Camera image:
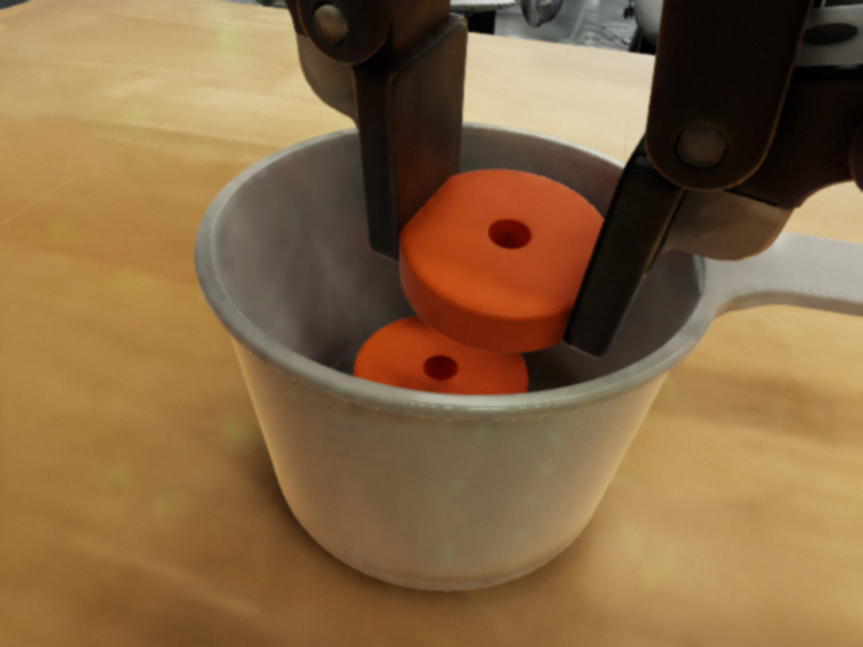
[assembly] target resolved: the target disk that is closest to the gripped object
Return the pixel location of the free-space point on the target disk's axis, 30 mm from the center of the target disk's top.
(450, 247)
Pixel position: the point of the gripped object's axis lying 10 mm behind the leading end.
(507, 234)
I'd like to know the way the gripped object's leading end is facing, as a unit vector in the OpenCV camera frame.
[-0.03, 0.62, 0.78]
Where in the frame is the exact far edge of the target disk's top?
(449, 312)
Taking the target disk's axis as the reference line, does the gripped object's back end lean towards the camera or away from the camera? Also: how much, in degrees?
Towards, 11°
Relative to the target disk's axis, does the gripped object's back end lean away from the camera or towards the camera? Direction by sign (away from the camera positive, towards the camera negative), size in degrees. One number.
-11
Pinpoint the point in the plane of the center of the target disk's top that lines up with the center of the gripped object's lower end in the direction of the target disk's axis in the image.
(486, 370)
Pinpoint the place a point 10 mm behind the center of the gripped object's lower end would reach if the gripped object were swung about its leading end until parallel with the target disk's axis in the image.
(506, 227)
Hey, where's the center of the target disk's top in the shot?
(441, 367)
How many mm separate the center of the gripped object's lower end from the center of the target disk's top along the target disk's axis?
25 mm
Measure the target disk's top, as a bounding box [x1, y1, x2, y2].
[352, 312, 528, 436]
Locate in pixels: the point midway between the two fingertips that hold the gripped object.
(501, 272)
